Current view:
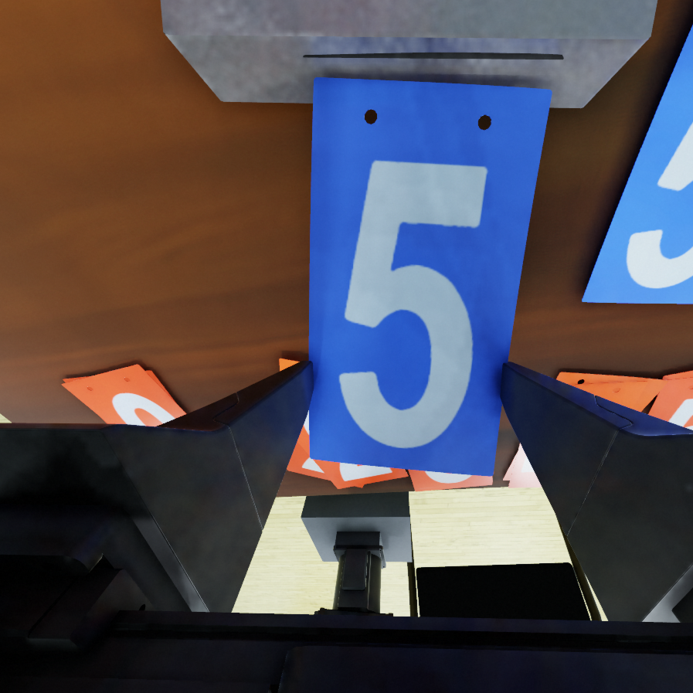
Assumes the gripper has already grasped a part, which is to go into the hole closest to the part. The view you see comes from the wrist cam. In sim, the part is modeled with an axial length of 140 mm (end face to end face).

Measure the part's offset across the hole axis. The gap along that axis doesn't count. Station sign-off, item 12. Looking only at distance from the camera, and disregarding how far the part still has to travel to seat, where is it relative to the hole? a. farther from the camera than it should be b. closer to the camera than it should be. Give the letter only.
a
